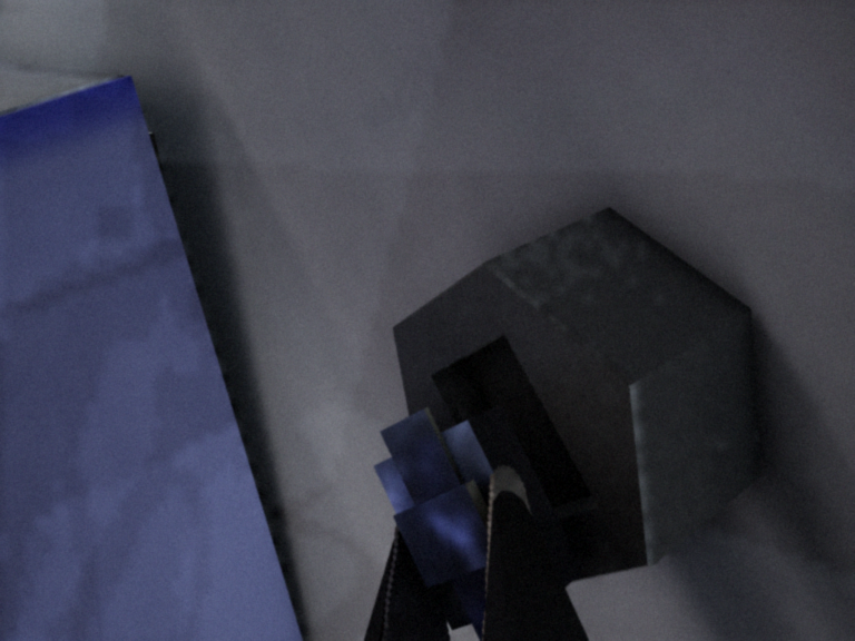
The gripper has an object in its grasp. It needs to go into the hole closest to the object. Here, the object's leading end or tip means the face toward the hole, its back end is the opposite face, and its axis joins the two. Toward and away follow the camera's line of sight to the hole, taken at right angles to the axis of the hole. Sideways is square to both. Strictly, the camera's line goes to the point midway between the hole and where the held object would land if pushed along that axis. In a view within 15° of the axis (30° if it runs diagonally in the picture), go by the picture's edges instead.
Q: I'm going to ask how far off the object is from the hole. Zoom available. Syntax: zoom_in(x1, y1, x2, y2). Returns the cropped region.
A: zoom_in(100, 121, 620, 641)
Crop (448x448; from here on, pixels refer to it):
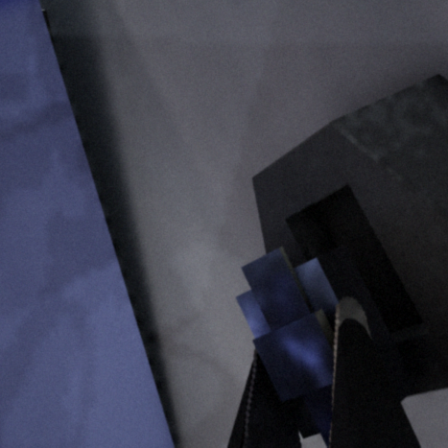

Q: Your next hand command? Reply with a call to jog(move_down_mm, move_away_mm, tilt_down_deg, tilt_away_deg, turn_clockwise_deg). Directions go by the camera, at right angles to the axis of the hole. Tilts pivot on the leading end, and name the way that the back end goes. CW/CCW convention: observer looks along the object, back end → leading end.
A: jog(-7.1, -7.1, 1, 18, 0)

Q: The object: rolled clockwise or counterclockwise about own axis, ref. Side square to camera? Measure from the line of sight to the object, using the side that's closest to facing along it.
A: Clockwise

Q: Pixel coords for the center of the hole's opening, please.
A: [352, 272]

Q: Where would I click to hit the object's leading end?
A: [337, 332]

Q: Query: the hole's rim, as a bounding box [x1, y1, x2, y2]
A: [284, 182, 429, 354]

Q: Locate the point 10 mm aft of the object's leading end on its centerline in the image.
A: [305, 353]

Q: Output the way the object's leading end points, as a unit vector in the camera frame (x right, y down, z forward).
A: [0.56, -0.18, 0.81]

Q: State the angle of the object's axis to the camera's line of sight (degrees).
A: 37°

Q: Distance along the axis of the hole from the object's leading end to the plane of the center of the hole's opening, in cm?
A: 0.42 cm

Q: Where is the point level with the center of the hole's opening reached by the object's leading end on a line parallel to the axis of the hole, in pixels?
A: [354, 321]
